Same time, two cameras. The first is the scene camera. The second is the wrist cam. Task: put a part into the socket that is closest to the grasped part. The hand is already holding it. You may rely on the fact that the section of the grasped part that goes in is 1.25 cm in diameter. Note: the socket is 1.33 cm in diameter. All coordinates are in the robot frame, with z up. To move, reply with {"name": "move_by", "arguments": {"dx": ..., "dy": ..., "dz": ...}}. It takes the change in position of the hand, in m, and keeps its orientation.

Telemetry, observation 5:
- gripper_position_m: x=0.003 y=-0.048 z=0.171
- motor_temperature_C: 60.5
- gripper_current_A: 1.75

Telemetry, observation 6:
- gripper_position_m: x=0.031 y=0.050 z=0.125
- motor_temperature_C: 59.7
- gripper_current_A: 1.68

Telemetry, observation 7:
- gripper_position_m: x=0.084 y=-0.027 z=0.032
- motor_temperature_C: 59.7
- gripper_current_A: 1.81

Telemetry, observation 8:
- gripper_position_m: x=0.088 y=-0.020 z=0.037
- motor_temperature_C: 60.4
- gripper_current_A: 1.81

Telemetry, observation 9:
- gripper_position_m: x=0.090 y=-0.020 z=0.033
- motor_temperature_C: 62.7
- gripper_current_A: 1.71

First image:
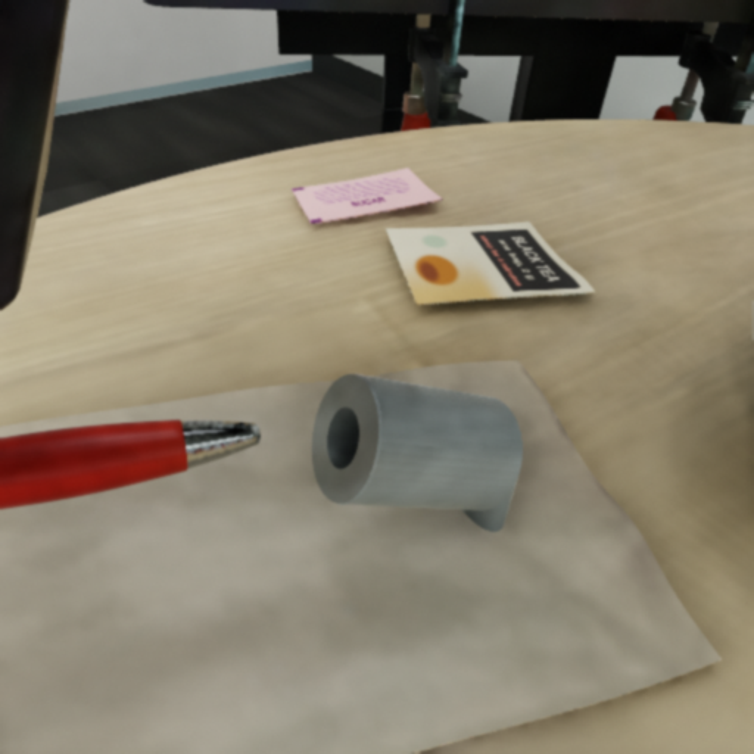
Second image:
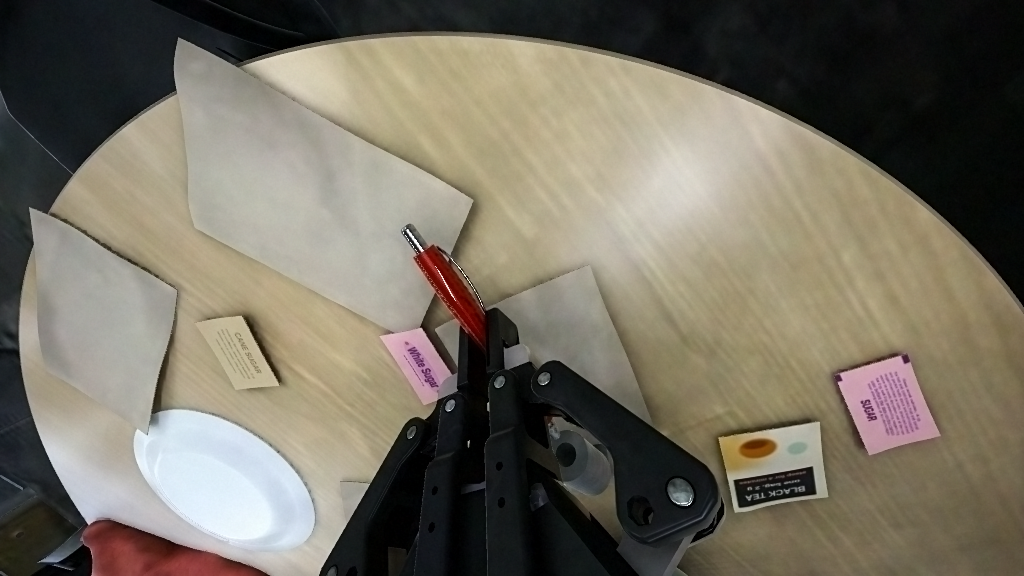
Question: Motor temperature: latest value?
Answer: 62.7 C
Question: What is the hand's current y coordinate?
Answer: -0.020 m
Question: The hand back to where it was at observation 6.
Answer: {"name": "move_by", "arguments": {"dx": -0.059, "dy": 0.070, "dz": 0.092}}
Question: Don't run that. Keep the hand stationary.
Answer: {"name": "move_by", "arguments": {"dx": 0.000, "dy": 0.000, "dz": 0.000}}
